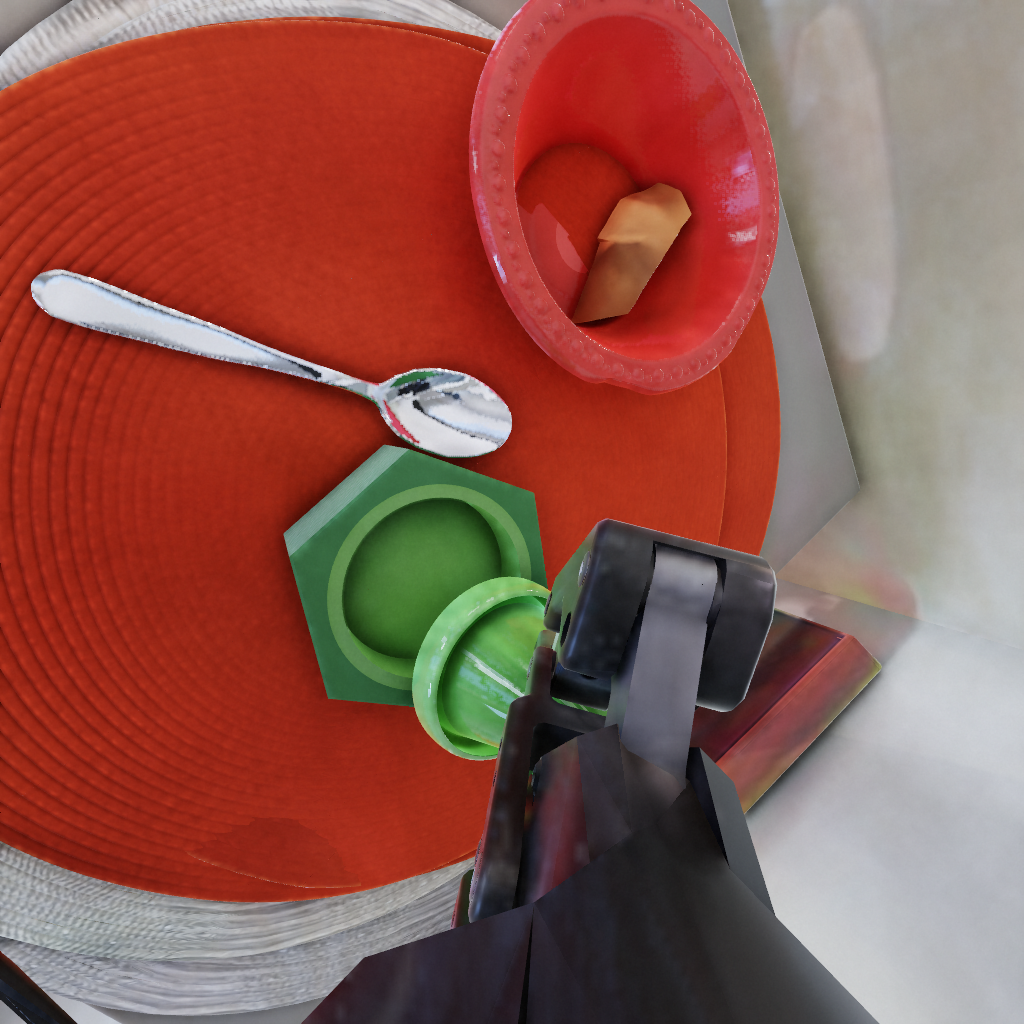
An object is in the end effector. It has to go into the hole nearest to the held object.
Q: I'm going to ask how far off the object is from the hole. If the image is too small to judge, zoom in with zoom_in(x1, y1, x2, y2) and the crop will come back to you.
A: zoom_in(190, 430, 740, 980)
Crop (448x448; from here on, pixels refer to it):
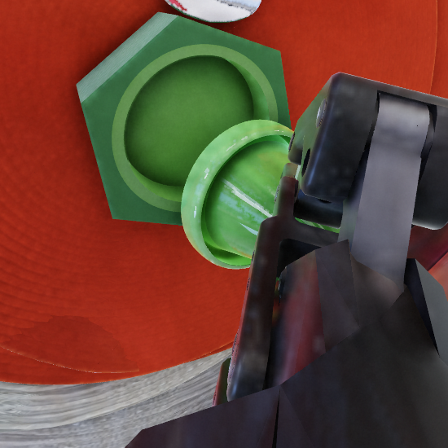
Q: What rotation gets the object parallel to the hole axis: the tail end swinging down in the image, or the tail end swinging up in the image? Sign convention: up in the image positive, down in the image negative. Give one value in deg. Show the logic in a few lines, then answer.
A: Leading end at x=246, y=189
20 mm back along its center line: x=271, y=207
If it were straight, that would be at x=265, y=207
The difference has a component of 1.8 px down in the image
At about 2.1 px/mm, that's 1.8 / 2.1 = 0.9 mm
Its tail end leans asin(0.9 / 20) = 3° that way, so its leading end points up in the image
Final answer: +3
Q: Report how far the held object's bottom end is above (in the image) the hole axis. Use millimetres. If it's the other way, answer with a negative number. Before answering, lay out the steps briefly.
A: Leading end at x=246, y=189, hole at x=202, y=130
Gap along the axis ≈ 10.6 mm
Pushed straight in, it lands at x=238, y=180
Its miss has a component of 56.5 px down in the image
Scale that way ≈ 1.94 px/mm
Offset = 56.5 / 1.94 = 29.1 mm
Final answer: -29.1
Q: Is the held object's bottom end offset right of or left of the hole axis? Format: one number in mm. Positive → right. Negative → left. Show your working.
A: Leading end at x=246, y=189, hole at x=202, y=130
Gap along the axis ≈ 10.6 mm
Pushed straight in, it lands at x=238, y=180
Its miss has a component of 35.8 px right
Scale that way ≈ 1.96 px/mm
Offset = 35.8 / 1.96 = 18.3 mm
Final answer: +18.3
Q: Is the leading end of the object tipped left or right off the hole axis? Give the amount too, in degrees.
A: Left, 9°
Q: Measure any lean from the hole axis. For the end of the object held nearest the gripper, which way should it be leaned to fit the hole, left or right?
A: left
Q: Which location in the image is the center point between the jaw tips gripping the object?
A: x=291, y=220
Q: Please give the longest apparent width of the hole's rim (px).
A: 154 px
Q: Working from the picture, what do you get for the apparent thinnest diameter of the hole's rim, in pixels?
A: 137 px
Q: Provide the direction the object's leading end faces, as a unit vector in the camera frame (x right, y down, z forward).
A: [-0.57, -0.18, 0.80]
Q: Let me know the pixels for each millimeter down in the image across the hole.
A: 2.0
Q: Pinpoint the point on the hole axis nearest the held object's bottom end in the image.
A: x=209, y=136
